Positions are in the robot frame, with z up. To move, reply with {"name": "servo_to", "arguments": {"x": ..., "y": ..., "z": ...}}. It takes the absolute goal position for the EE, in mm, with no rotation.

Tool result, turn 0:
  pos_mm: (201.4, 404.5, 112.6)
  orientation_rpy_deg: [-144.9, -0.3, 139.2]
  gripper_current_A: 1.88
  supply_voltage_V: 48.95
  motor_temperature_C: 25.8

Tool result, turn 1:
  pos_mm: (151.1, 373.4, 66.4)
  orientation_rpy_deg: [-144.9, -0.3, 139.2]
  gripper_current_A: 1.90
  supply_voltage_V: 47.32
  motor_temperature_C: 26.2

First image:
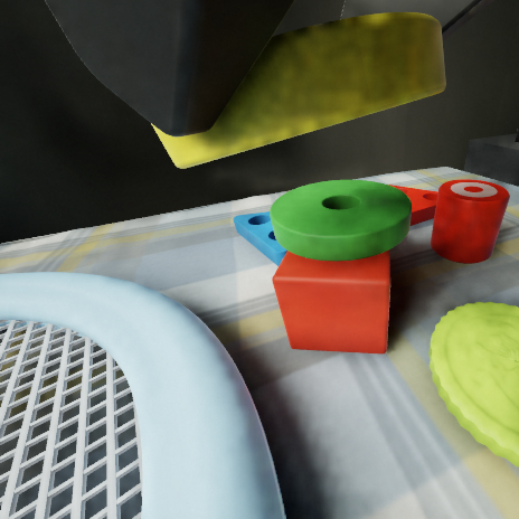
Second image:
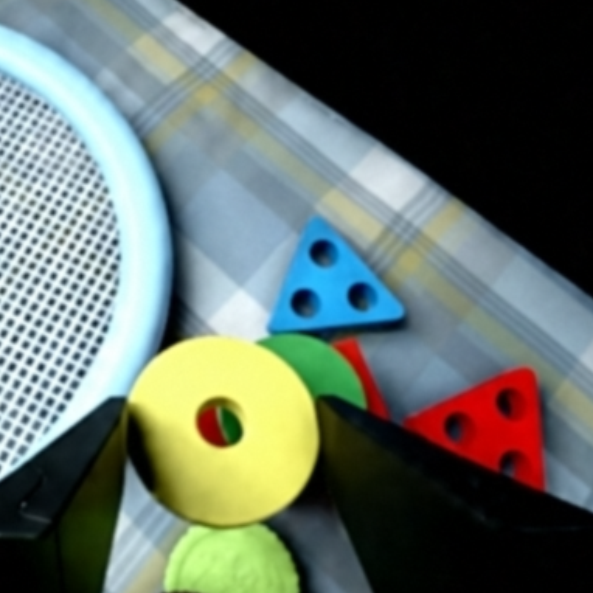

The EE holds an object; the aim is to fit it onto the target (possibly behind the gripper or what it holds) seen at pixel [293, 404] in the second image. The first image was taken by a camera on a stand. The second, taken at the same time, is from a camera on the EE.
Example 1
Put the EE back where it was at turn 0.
{"name": "servo_to", "arguments": {"x": 201.4, "y": 404.5, "z": 112.6}}
